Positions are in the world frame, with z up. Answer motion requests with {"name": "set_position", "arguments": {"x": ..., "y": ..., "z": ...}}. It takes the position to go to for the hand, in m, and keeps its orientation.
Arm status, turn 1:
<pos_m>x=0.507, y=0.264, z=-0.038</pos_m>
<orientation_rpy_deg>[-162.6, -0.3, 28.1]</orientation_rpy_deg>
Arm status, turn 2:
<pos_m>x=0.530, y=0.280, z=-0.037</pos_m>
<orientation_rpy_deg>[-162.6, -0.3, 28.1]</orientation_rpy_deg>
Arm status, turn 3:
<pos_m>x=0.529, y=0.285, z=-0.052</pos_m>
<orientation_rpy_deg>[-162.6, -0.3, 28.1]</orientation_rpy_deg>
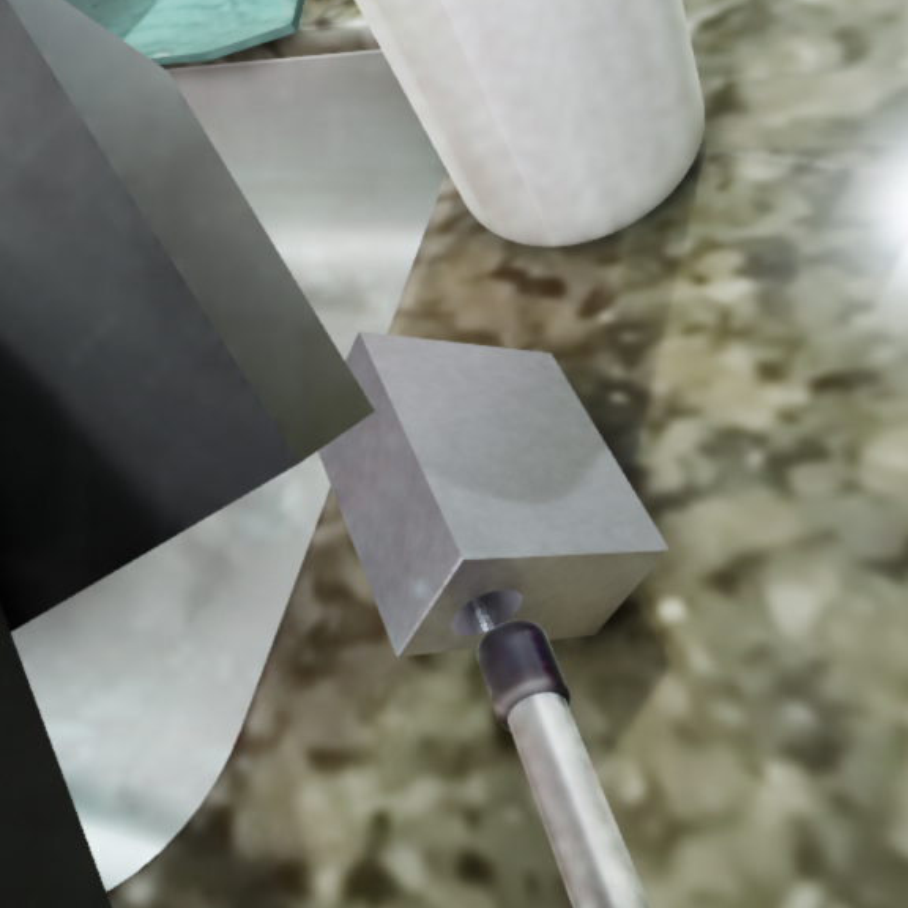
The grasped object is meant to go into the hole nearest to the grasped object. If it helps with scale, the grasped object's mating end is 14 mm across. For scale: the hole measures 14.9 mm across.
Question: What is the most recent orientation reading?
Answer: [-162.6, -0.3, 28.1]
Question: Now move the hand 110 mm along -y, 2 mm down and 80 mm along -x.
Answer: {"name": "set_position", "arguments": {"x": 0.449, "y": 0.175, "z": -0.054}}
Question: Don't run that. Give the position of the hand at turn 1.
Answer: x=0.507, y=0.264, z=-0.038
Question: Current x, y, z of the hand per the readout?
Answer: x=0.529, y=0.285, z=-0.052
